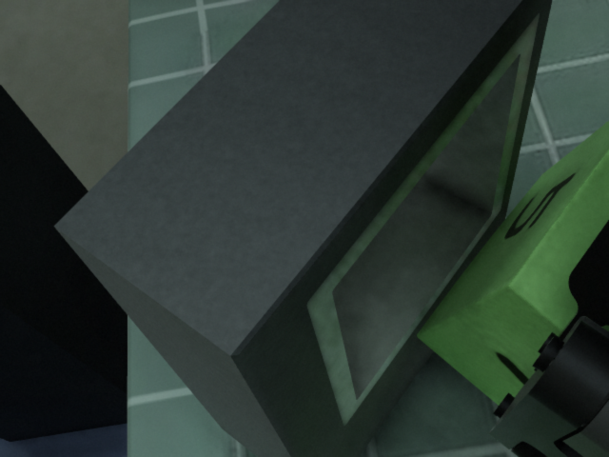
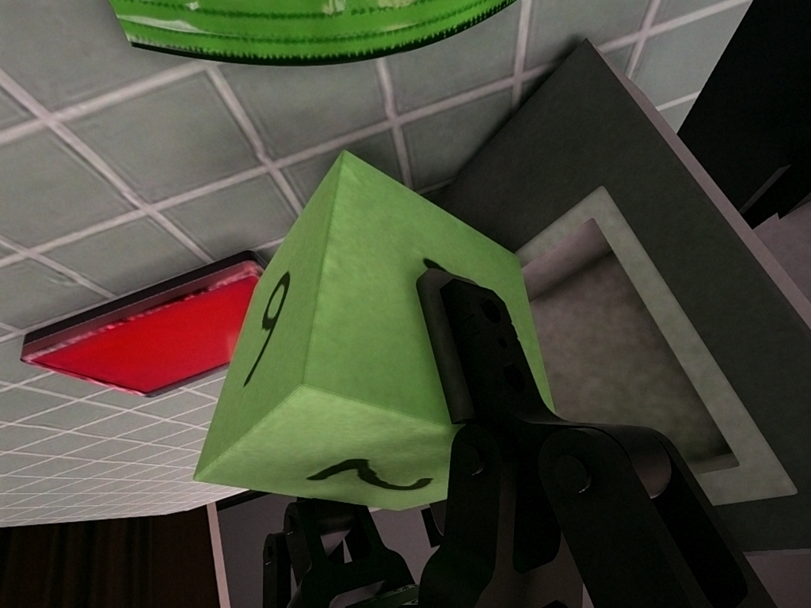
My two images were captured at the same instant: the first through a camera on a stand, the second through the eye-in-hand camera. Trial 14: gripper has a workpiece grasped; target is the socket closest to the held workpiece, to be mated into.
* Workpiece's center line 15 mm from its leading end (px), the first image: (571, 250)
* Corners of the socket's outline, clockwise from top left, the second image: (443, 324), (594, 216), (741, 467), (504, 509)
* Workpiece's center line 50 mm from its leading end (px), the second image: (336, 340)
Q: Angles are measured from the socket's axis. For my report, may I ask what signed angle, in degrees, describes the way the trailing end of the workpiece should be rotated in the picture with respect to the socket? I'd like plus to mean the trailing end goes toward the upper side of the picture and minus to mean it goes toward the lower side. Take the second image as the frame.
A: -19.0°
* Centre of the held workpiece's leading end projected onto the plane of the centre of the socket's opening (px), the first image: (478, 189)
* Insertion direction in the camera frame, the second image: [0.79, 0.07, 0.61]
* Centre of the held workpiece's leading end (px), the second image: (460, 385)
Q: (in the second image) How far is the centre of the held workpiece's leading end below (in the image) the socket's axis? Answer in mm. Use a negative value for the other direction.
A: 1.4
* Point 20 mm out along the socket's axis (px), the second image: (508, 376)
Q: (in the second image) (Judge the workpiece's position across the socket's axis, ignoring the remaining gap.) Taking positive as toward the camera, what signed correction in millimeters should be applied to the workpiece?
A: +25.3 mm
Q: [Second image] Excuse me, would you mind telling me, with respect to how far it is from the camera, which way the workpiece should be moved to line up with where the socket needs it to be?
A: Nearer the camera
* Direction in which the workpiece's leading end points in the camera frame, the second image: [0.81, 0.37, 0.46]
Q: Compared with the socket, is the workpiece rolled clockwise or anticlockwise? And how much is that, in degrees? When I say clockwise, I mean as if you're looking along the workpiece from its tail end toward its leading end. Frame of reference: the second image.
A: Anticlockwise, 1.4 deg
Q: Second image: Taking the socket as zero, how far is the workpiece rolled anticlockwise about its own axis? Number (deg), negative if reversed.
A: 1.4
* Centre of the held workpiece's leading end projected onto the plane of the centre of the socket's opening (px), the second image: (487, 382)
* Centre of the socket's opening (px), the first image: (430, 244)
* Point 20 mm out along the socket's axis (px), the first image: (499, 283)
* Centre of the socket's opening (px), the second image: (546, 373)
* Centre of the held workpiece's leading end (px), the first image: (526, 214)
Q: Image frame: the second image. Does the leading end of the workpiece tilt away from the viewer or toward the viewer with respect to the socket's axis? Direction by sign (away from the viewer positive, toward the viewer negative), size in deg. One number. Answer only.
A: -3.7
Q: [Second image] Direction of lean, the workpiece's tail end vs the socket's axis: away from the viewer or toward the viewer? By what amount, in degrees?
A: Away, 3.7 deg
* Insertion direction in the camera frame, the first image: [-0.78, -0.48, 0.39]
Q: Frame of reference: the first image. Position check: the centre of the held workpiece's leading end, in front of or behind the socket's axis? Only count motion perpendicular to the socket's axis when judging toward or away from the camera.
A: Behind
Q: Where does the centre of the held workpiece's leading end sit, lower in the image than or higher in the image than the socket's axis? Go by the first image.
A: Higher
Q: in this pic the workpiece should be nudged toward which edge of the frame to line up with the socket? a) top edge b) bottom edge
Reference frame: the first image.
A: b
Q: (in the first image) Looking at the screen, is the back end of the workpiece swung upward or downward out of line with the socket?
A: downward
